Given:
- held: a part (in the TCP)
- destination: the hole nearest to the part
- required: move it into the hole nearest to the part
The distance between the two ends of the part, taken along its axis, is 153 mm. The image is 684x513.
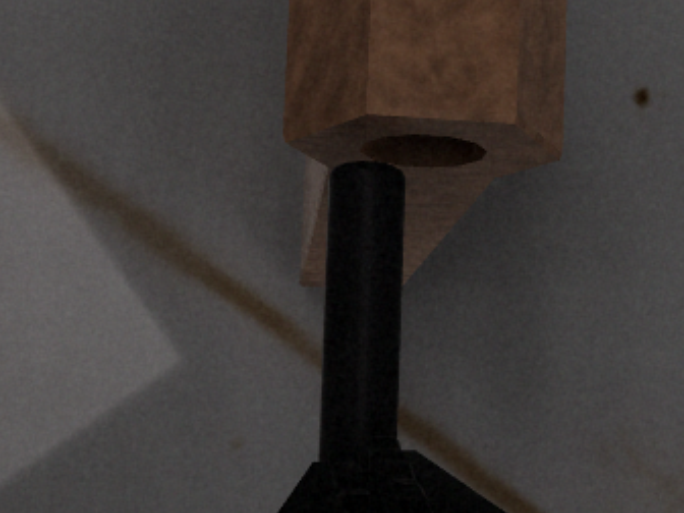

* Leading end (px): (367, 167)
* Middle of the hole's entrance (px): (423, 151)
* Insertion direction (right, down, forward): [0.04, -0.99, 0.11]
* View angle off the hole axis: 75°
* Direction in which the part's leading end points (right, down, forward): [0.04, -0.99, 0.10]
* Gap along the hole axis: 2.2 mm
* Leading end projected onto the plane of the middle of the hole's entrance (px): (368, 139)

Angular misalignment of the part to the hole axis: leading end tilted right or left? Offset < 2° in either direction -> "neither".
neither

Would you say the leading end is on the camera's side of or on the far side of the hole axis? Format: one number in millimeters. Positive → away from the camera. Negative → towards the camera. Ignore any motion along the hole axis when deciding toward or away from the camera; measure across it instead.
-3.1

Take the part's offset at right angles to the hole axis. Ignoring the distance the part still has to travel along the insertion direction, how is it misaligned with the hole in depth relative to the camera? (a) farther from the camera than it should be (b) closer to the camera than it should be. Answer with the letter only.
b

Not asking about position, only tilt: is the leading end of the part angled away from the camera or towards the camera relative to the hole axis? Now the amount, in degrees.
1° towards

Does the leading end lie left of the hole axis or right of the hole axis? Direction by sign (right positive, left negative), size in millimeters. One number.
-4.2

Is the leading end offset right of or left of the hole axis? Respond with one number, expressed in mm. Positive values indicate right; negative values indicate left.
-4.2
